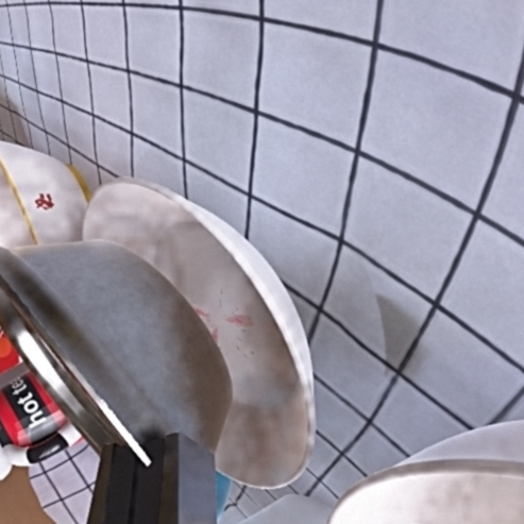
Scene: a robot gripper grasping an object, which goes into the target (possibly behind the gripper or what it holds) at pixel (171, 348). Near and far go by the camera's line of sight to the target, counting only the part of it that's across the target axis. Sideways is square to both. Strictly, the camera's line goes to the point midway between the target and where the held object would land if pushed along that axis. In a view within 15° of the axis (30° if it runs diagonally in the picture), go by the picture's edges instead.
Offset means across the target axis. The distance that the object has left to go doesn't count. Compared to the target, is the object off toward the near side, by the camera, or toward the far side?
Toward the near side, 24 mm.
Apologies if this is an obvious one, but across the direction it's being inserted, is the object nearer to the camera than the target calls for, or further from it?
nearer
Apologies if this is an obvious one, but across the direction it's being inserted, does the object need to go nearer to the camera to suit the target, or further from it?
further
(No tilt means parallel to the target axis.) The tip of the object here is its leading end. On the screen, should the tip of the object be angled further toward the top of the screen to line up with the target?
No
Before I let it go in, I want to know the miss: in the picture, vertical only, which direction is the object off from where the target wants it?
Up
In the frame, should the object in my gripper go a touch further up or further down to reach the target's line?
down
